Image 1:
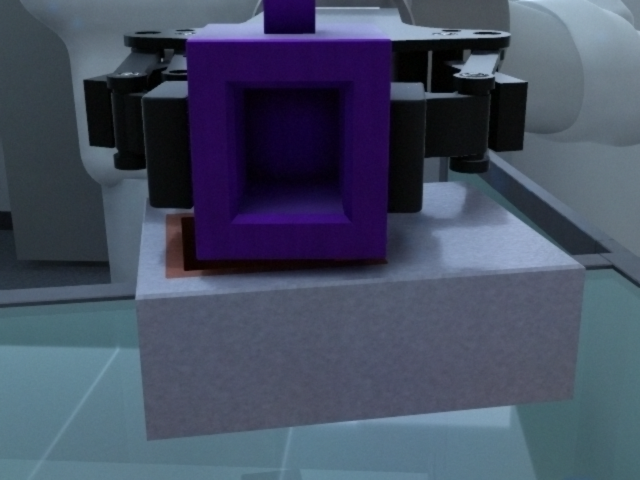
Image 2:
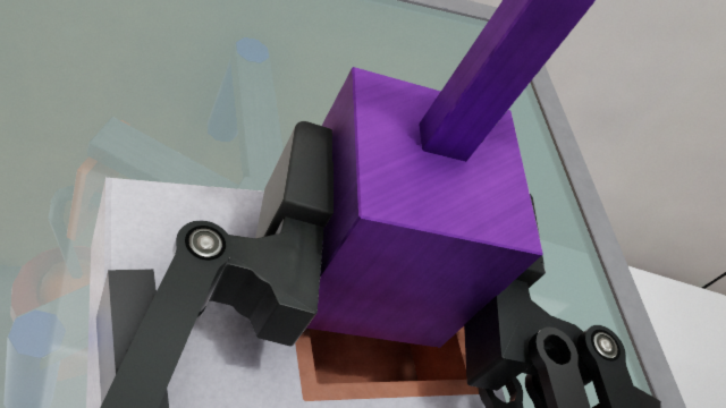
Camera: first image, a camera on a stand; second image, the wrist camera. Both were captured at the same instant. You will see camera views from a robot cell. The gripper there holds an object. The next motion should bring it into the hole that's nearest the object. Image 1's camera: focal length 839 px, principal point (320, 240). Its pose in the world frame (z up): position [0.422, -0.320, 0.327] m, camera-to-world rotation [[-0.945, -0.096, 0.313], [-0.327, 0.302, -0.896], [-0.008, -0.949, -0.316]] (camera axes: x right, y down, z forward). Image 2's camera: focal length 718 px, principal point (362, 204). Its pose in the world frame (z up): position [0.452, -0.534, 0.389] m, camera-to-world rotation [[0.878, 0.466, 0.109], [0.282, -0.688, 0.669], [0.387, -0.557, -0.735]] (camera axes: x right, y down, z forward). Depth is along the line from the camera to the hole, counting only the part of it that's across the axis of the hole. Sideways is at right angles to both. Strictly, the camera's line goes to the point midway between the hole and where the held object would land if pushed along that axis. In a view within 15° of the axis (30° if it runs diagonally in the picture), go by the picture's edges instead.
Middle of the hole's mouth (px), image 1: (267, 236)
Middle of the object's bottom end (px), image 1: (292, 230)
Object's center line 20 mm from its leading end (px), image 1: (291, 116)
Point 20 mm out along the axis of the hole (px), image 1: (263, 128)
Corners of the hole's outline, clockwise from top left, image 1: (181, 217), (333, 208), (367, 259), (183, 271)
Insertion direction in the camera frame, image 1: [0.01, 0.95, 0.32]
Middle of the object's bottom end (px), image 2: (362, 265)
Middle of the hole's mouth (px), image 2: (380, 304)
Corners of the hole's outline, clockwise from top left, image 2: (294, 231), (431, 240), (468, 379), (317, 384)
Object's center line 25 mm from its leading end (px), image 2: (419, 189)
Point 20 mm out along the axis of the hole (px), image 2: (427, 251)
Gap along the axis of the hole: 0.0031 m
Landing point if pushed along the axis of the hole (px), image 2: (356, 273)
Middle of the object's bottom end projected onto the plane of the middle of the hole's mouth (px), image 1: (292, 246)
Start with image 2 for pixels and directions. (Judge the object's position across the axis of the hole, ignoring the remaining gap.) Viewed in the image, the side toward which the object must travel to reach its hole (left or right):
Right
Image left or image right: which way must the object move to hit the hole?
Image right
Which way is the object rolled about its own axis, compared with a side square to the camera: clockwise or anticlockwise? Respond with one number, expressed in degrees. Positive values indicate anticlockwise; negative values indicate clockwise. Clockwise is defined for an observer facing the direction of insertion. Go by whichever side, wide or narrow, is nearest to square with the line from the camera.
33
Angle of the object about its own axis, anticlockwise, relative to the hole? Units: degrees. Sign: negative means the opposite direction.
-9
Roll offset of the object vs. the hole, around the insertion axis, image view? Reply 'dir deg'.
cw 9
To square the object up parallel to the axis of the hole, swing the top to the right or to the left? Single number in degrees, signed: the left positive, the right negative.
-1
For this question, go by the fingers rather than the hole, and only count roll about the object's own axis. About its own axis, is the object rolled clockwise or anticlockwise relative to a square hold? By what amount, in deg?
5° anticlockwise
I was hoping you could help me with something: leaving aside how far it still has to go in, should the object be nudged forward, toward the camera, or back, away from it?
forward
